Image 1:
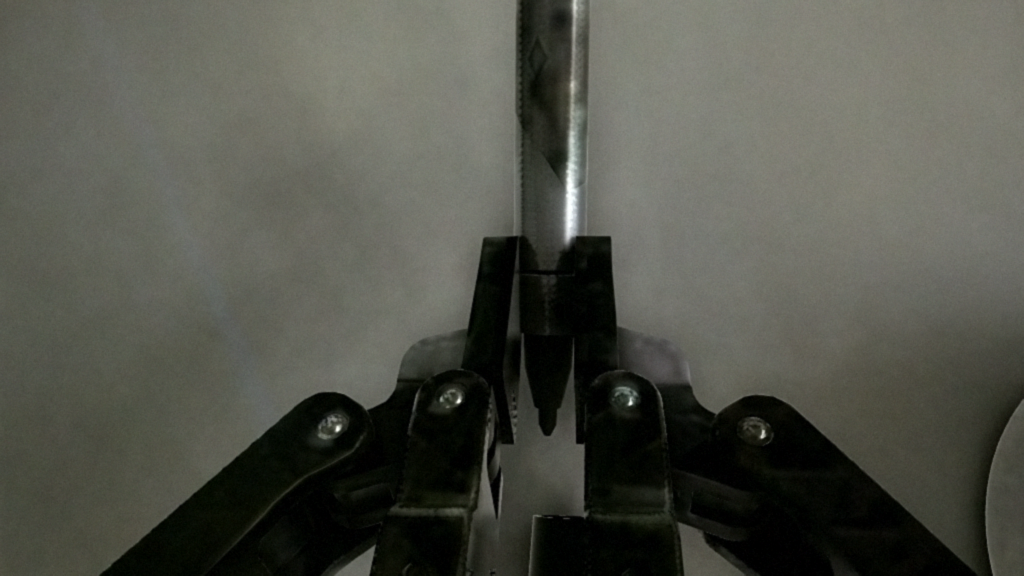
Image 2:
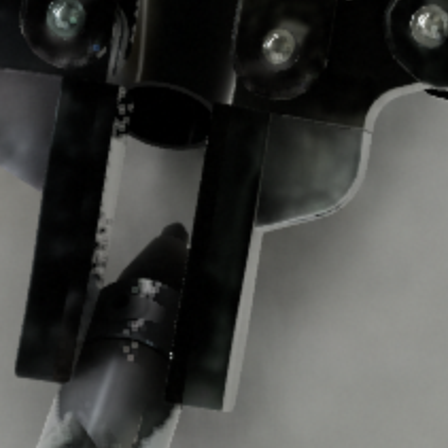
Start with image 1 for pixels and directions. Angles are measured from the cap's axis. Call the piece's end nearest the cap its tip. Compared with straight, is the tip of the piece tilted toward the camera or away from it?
The tip is tilted 23° away from the camera.
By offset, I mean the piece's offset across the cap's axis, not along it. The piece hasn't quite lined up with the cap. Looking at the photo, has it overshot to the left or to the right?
It has overshot to the left.
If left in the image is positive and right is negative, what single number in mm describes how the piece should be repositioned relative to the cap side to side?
-5 mm
